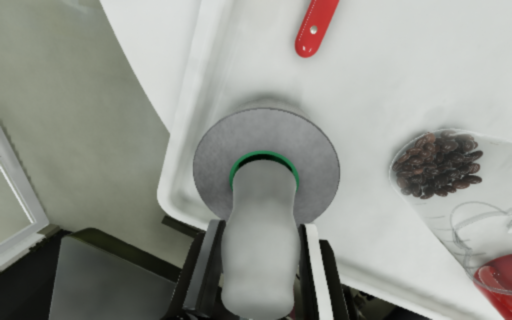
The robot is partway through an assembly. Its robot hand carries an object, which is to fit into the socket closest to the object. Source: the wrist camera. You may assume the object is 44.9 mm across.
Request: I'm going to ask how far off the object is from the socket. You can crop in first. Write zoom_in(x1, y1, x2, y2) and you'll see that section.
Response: zoom_in(160, 70, 410, 320)
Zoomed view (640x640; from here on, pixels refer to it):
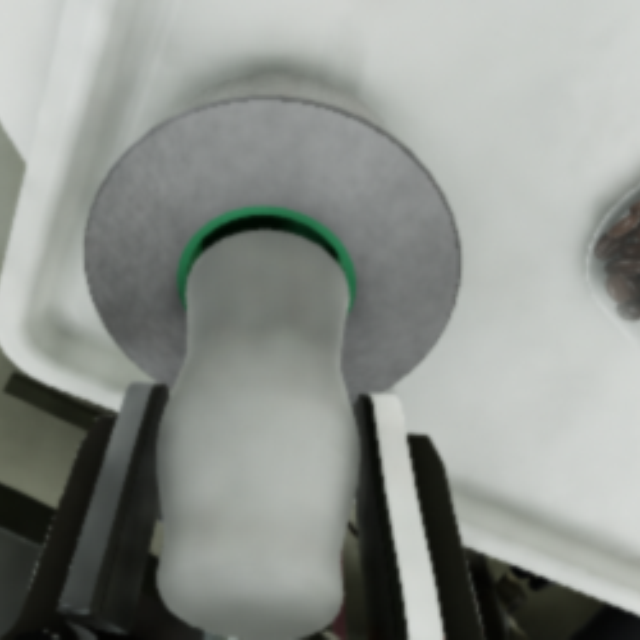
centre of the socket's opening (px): (264, 288)
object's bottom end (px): (266, 297)
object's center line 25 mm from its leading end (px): (262, 368)
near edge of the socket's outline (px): (271, 215)
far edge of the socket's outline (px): (259, 350)
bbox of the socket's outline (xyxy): [185, 215, 346, 350]
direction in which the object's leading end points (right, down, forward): [0.08, -0.53, 0.85]
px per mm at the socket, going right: 3.5
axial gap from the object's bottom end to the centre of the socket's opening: 3.9 mm
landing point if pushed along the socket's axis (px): (267, 289)

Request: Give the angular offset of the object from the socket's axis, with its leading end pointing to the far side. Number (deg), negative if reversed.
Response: -5.7

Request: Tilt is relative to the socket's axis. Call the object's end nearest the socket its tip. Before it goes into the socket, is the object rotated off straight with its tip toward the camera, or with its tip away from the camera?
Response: It's rotated with its tip toward the camera.

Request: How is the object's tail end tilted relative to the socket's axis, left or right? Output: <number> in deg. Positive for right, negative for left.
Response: 1.0

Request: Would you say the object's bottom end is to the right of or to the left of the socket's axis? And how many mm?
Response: right, 0.7 mm

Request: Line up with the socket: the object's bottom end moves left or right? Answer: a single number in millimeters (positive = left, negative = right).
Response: 0.7

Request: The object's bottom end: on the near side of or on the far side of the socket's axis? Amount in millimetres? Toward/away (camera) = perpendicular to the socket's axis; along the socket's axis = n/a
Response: far side, 0.4 mm

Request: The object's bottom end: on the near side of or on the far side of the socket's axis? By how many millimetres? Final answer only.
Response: far side, 0.4 mm
